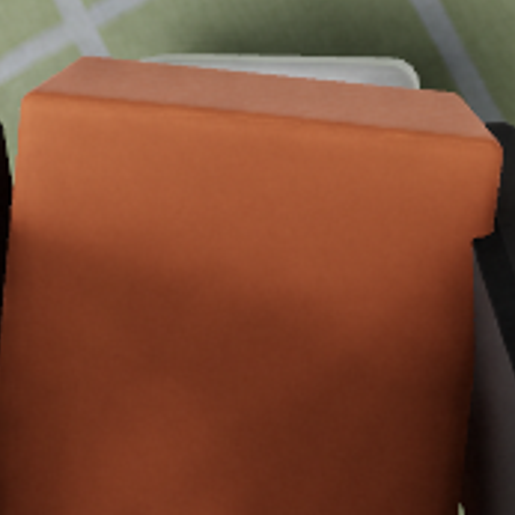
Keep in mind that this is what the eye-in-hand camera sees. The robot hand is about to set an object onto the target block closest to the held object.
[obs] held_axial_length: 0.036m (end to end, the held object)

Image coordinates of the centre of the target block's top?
(258, 211)

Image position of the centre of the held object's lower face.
(249, 262)

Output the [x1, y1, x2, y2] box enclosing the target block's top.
[109, 65, 412, 360]

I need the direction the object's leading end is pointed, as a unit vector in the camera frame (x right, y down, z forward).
[0.11, -0.09, 0.99]

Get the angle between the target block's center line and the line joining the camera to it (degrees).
8 degrees

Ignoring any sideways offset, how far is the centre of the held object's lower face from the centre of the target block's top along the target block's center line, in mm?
Hard to tell when looking along the axis: probably 27 to 48 mm. A look from the side would help.

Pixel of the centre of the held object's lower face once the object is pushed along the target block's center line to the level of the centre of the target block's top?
(276, 219)

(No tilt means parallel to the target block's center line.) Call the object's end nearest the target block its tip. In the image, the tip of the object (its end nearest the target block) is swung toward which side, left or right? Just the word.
left

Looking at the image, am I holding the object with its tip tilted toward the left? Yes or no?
Yes

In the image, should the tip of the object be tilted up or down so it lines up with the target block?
down

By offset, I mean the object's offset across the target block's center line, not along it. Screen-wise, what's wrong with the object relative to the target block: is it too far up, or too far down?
It's too far down on the screen.

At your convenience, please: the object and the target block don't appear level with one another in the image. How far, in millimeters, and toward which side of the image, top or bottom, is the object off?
Toward the bottom, 0.8 mm

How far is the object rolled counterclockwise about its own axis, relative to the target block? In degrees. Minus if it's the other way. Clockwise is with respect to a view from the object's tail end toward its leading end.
-5

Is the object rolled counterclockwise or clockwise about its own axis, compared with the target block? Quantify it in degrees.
Clockwise, 5 degrees
